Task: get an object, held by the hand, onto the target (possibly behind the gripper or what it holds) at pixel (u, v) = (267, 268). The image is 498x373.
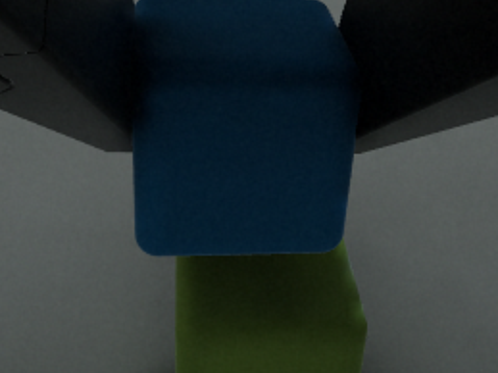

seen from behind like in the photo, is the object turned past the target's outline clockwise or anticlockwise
anticlockwise

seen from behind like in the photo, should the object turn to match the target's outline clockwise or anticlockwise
clockwise

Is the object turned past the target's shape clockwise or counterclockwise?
counterclockwise

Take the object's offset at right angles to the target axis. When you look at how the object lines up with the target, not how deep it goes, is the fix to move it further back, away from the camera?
Yes

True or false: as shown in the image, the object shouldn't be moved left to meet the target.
True

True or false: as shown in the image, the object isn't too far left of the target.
False
